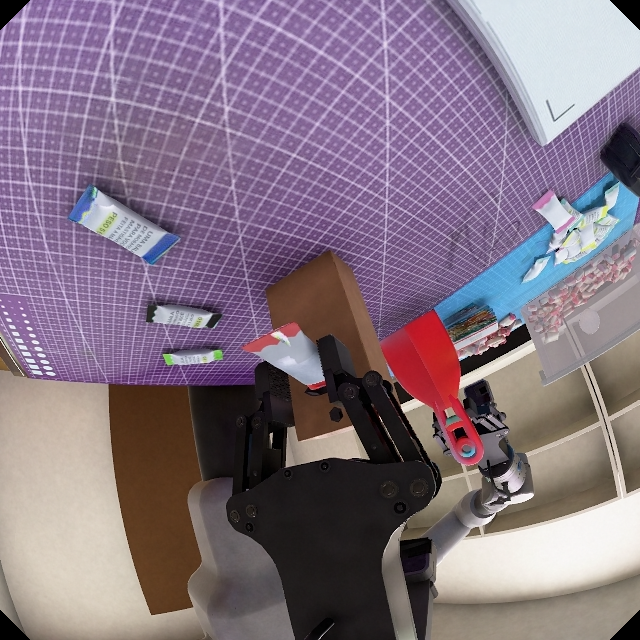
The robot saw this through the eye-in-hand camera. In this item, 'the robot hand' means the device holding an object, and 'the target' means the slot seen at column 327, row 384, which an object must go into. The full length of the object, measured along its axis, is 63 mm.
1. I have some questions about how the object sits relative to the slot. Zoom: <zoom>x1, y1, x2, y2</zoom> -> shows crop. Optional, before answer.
<zoom>210, 290, 410, 490</zoom>
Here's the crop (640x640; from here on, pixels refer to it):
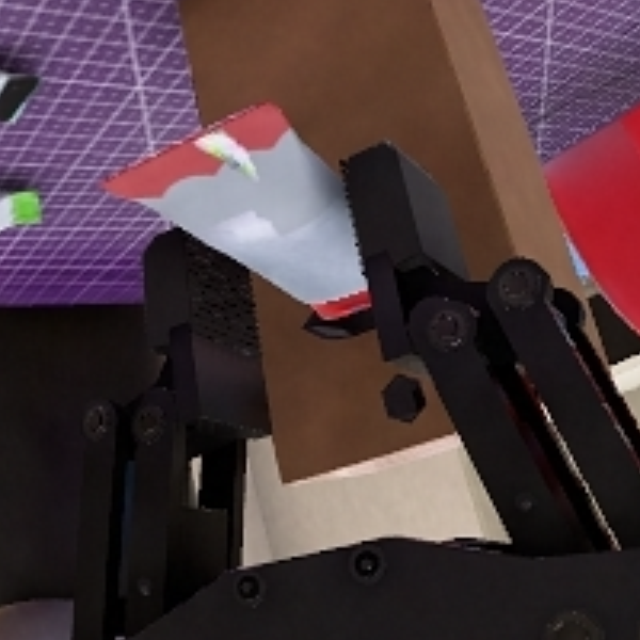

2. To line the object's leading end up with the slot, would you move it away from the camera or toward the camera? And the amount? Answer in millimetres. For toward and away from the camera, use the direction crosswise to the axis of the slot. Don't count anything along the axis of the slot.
away, 7.5 mm

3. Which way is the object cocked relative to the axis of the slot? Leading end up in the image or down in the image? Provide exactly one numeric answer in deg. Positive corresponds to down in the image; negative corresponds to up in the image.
13

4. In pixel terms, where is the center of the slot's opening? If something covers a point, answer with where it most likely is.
[376, 301]

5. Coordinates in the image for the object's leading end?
[393, 296]

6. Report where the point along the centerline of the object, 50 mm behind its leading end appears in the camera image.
[233, 182]

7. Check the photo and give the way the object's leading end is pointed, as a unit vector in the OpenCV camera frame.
[0.47, 0.47, 0.75]

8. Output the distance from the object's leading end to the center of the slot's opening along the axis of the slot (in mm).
7.5 mm

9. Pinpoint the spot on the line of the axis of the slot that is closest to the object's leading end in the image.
[356, 298]

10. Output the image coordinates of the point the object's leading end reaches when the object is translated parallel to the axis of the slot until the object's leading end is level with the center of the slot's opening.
[412, 299]
